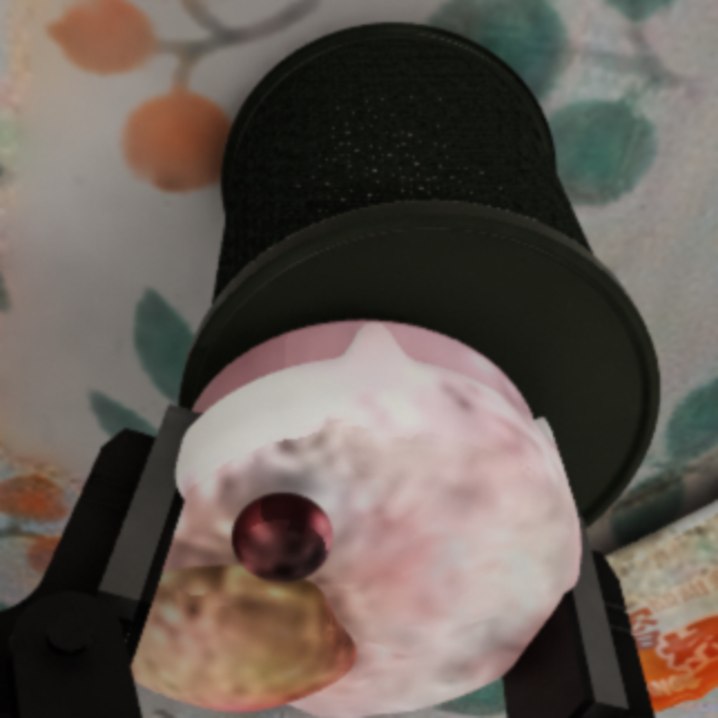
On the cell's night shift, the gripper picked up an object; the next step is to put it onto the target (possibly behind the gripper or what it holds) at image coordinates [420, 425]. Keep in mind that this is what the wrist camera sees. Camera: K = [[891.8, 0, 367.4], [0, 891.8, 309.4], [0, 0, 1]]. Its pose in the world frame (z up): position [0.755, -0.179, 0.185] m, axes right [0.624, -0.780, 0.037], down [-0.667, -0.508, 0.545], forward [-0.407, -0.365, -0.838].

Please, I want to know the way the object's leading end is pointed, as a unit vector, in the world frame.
[0.00, 0.00, -1.00]
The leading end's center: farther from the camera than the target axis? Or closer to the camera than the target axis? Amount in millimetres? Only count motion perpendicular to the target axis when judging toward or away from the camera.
Farther, 3.6 mm
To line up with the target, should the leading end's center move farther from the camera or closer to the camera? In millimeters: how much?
Closer, 3.6 mm
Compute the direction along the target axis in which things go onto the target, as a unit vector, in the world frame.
[0.00, 0.00, -1.00]
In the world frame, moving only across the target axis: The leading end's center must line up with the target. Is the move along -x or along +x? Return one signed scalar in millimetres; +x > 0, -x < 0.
+10.2
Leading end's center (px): (359, 462)
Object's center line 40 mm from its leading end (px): (367, 662)
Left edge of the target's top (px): (194, 444)
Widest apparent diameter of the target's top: 456 px
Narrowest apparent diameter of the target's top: 350 px
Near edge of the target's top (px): (408, 224)
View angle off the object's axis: 43 degrees
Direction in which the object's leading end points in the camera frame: [-0.03, -0.54, 0.84]
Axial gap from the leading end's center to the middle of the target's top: 4.2 mm
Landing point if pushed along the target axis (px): (359, 446)
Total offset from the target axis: 11.7 mm
